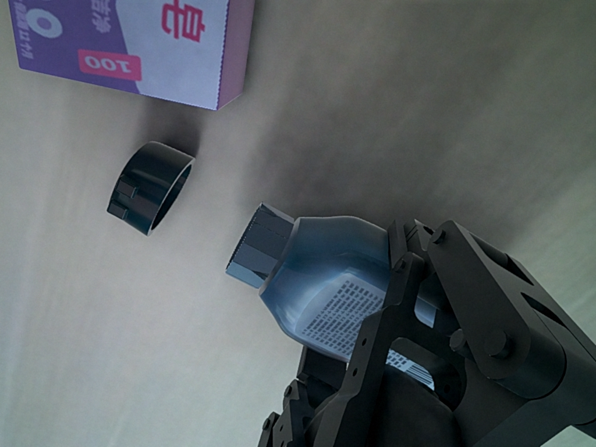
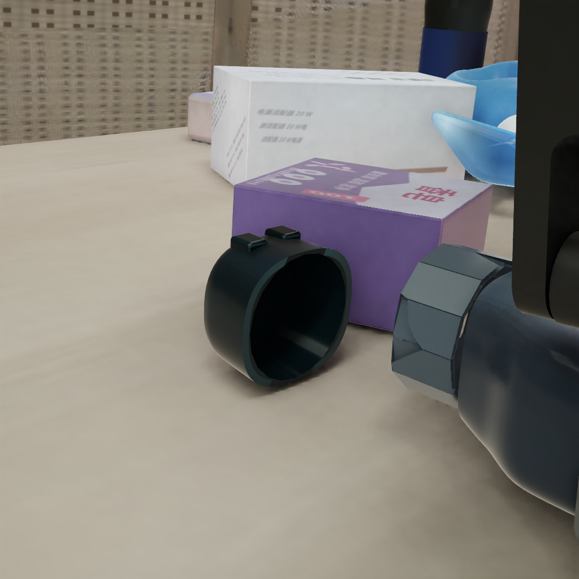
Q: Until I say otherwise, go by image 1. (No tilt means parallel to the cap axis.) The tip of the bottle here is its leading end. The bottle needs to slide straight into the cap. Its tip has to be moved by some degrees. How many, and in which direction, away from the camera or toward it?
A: 2.9 degrees, toward the camera.
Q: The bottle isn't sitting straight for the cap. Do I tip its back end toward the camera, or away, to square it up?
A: Away
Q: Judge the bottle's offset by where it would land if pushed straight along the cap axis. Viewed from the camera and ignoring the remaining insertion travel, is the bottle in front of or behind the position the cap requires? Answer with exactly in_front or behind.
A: in_front
